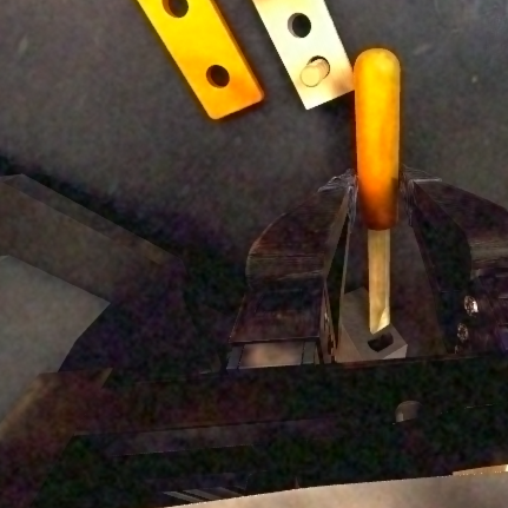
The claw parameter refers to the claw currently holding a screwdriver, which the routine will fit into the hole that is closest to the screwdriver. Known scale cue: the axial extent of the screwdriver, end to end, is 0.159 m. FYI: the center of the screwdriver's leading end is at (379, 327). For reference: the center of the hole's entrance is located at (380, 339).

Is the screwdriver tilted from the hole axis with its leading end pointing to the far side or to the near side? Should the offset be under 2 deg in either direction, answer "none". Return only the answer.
none
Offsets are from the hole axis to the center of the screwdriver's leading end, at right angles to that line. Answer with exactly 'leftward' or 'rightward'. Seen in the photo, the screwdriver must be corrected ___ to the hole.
rightward
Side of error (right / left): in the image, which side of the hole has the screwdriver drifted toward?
Left
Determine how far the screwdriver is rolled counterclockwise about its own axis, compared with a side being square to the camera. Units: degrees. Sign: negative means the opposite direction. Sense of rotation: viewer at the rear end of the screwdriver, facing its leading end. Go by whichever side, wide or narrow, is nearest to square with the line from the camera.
35
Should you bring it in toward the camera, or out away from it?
In toward the camera
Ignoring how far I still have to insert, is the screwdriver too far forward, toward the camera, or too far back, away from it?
It's too far back.
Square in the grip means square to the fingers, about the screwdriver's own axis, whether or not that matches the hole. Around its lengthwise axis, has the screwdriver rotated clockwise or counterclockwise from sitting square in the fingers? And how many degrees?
31 deg counterclockwise
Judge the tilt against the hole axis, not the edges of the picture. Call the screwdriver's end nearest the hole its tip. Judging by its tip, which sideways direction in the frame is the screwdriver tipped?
Right
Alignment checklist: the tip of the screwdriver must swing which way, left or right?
left
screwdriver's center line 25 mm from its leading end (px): (379, 295)
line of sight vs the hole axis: 38 deg
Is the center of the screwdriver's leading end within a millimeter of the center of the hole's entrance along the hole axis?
yes
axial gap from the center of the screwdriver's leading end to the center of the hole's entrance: 0.0008 m
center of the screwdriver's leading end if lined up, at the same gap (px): (380, 338)
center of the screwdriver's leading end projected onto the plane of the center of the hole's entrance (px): (379, 328)
